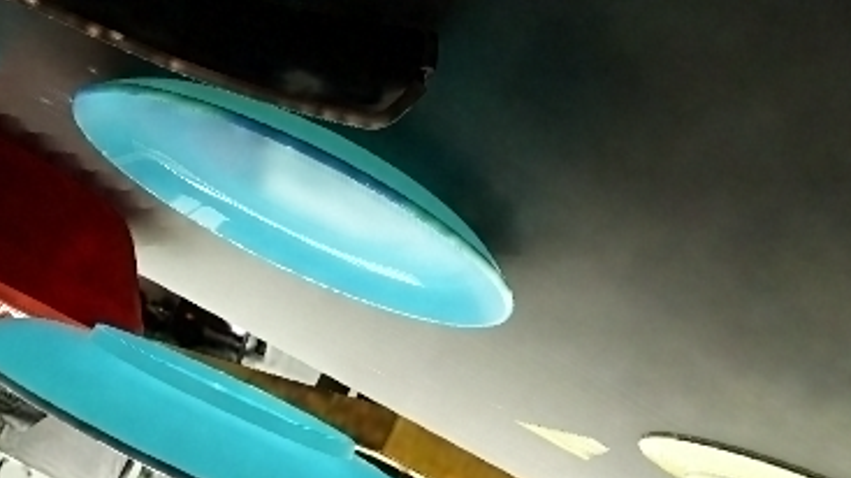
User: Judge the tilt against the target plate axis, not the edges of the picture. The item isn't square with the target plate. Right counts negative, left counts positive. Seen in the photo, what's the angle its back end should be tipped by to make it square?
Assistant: 2°
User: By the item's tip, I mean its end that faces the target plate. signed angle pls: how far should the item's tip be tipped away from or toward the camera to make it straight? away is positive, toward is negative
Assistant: +6°
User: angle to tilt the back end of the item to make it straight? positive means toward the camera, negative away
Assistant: +6°
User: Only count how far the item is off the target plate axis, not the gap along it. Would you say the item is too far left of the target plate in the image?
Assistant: No
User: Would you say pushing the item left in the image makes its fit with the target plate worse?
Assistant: No
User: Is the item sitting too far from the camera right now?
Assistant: No
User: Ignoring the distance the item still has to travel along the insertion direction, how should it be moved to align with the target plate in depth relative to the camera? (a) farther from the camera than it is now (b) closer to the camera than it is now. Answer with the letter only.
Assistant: a
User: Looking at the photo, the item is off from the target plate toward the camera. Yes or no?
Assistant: Yes
